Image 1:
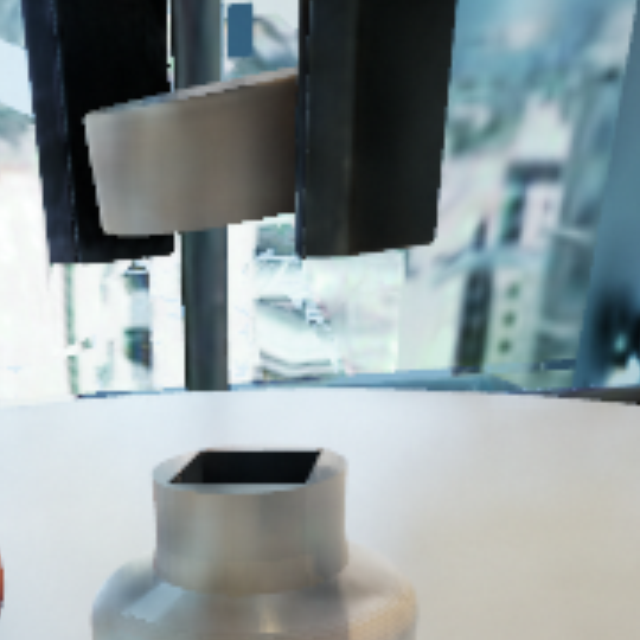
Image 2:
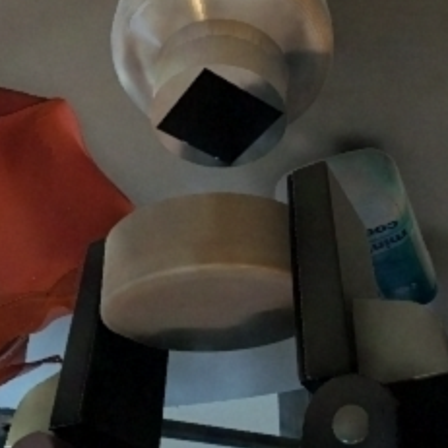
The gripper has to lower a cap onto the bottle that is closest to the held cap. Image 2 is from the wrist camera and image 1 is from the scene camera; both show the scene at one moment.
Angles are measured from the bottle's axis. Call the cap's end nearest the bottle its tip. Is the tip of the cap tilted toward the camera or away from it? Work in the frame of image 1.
away
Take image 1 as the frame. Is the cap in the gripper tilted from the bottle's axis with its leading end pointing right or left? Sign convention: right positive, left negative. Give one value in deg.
+4.5
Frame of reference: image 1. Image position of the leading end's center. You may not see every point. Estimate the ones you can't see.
x=244, y=200
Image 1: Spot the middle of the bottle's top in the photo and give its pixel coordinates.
x=248, y=466
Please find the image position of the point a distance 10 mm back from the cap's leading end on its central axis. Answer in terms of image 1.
x=236, y=110
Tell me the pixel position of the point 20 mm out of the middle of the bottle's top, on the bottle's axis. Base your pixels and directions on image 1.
x=245, y=326
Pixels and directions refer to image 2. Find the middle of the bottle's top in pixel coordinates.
x=218, y=120
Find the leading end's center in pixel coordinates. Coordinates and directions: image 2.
x=213, y=251
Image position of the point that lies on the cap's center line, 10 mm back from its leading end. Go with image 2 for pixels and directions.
x=215, y=302
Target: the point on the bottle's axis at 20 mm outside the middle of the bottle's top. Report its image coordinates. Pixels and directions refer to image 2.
x=214, y=187
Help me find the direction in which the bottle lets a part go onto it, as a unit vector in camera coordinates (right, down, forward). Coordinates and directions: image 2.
[0.03, -0.77, 0.63]
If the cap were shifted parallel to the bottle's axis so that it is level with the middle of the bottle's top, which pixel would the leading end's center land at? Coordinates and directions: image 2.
x=220, y=121
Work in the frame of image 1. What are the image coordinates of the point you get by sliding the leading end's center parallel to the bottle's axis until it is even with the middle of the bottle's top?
x=249, y=466
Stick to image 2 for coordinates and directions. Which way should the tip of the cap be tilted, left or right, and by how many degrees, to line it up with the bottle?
Right, 4.8 degrees
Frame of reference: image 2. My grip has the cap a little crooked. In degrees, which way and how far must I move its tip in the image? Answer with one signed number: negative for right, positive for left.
-4.8°
